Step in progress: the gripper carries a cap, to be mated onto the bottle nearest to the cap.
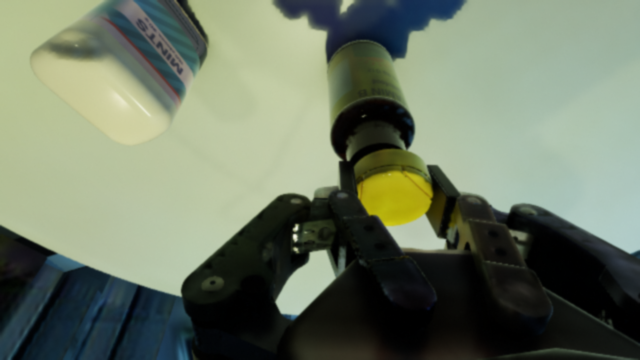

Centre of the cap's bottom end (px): (388, 177)
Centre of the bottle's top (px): (378, 166)
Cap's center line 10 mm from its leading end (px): (390, 192)
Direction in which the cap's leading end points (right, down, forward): [0.05, -0.72, 0.69]
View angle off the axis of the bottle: 45°
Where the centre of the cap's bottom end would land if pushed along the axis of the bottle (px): (386, 168)

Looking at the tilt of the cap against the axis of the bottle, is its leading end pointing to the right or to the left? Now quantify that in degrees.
3° right

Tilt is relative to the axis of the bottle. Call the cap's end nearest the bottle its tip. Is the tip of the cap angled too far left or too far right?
Too far right
